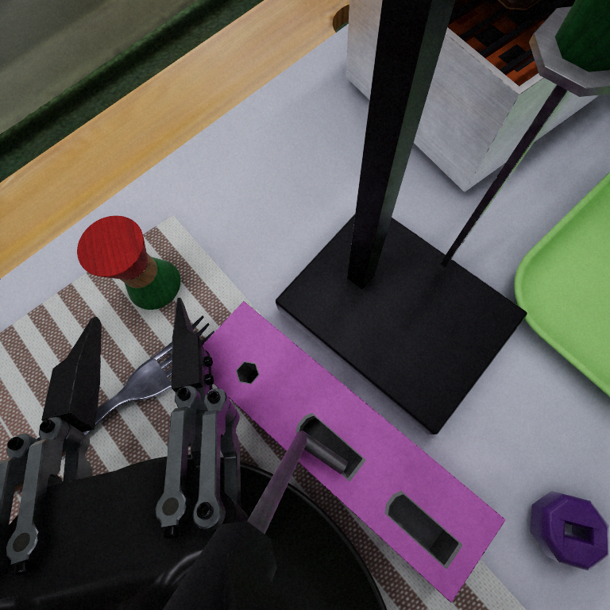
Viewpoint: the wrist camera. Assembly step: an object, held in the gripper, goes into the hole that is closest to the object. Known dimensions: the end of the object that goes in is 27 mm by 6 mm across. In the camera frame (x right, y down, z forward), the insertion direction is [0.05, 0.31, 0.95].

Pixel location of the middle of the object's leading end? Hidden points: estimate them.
(320, 449)
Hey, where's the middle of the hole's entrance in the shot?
(328, 445)
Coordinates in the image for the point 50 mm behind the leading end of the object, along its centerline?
(302, 501)
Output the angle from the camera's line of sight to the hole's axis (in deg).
1 deg
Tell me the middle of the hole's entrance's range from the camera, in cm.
21.1 cm
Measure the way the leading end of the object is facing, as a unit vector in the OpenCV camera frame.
[0.17, -0.03, 0.99]
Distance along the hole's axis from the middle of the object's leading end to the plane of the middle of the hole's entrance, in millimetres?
Hard to tell from nearly end-on: roughly 0 to 14 mm. A look from the side would help.
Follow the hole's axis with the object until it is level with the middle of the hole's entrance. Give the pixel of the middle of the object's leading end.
(321, 448)
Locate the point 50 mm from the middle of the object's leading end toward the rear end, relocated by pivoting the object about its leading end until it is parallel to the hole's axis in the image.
(319, 453)
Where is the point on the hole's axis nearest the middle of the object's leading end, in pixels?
(328, 445)
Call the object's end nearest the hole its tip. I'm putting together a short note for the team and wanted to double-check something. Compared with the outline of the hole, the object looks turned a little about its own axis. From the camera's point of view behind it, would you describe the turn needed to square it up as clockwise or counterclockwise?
Clockwise
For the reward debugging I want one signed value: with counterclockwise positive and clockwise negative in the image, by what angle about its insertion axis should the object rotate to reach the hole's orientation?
-6°
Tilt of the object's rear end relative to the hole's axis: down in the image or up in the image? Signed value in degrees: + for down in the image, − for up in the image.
19
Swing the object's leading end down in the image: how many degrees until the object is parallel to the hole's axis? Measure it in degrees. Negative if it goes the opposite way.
19
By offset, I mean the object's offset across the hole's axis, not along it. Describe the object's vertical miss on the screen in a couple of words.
Too far down
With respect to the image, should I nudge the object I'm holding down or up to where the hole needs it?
up
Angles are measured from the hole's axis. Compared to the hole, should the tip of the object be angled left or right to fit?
Left.
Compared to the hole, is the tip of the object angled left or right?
Right.
